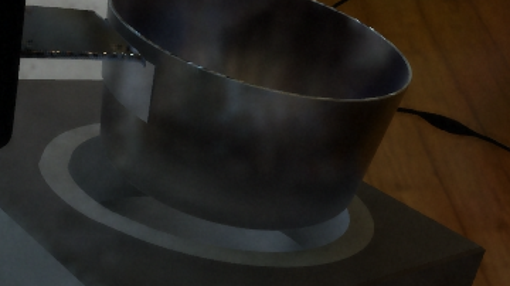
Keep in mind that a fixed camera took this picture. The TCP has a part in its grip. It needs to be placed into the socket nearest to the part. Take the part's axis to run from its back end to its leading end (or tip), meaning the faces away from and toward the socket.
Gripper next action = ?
Swing the part's back end 8.7 deg farther from the camera, pivoting on its leading end. Move the part 2.2 mm left and 2.8 mm closer to the camera. Then slide it straight in.
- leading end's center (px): x=230, y=157
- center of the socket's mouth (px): x=213, y=182
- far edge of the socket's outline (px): x=224, y=140
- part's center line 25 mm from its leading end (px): x=261, y=40
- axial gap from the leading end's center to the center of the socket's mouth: 5.0 mm
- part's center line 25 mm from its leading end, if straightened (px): x=260, y=34
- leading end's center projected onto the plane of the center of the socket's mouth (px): x=224, y=180
